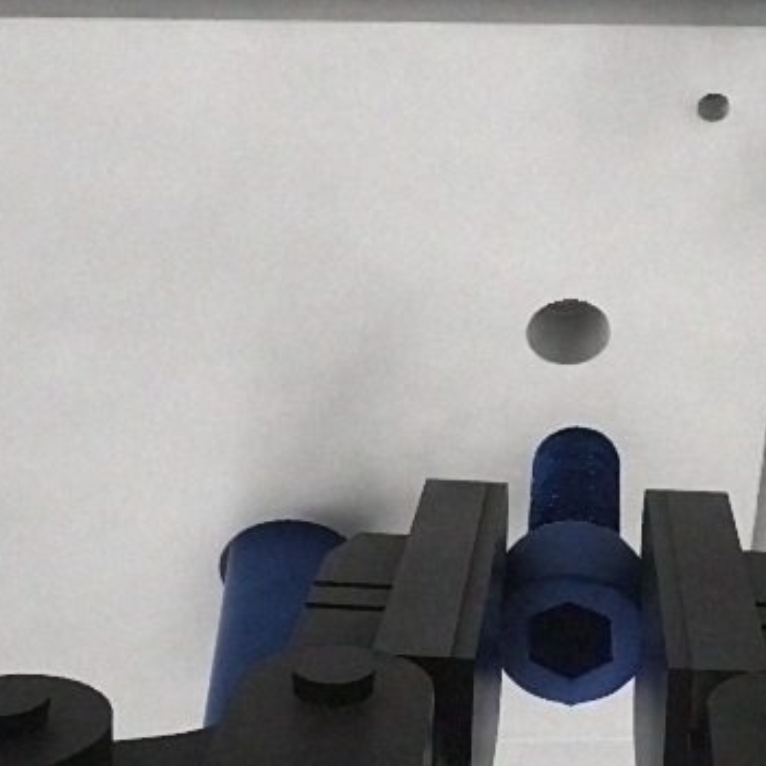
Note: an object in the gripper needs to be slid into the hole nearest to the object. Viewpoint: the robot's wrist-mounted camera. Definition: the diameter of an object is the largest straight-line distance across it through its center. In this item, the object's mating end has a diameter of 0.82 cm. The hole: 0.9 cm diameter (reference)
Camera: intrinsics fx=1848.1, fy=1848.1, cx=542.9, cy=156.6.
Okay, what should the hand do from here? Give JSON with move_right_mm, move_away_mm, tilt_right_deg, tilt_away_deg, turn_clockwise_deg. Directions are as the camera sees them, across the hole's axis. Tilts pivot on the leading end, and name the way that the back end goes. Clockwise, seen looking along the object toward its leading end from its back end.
{"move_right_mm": -0.1, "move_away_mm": 6.8, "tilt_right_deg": 3, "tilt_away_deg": 14, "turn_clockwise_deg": 0}
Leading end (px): [576, 461]
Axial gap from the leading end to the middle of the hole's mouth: 27 mm
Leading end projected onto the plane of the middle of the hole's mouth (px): [567, 284]
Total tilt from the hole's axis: 14°
